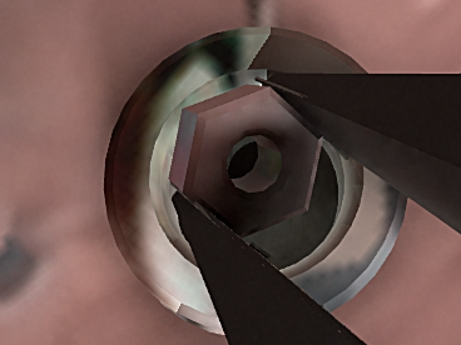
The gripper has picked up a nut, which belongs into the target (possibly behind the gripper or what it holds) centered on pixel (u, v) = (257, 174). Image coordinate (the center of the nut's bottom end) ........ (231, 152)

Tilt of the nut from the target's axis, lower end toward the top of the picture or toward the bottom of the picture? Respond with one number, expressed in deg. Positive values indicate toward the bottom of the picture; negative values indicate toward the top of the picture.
-16.3
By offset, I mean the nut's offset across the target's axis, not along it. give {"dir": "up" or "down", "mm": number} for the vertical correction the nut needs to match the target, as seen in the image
{"dir": "down", "mm": 2}
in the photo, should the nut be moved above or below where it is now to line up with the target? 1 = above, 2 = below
2
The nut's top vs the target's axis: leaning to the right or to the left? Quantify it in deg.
Right, 16.0 degrees
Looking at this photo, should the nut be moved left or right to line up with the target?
It should be moved right.
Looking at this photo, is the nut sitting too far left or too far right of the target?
It's sitting too far left.
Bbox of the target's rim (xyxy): [152, 71, 361, 281]
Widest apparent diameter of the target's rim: 212 px
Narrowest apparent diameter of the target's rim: 206 px
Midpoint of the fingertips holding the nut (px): (216, 139)
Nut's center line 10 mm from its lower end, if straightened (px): (228, 138)
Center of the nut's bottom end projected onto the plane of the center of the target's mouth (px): (232, 156)
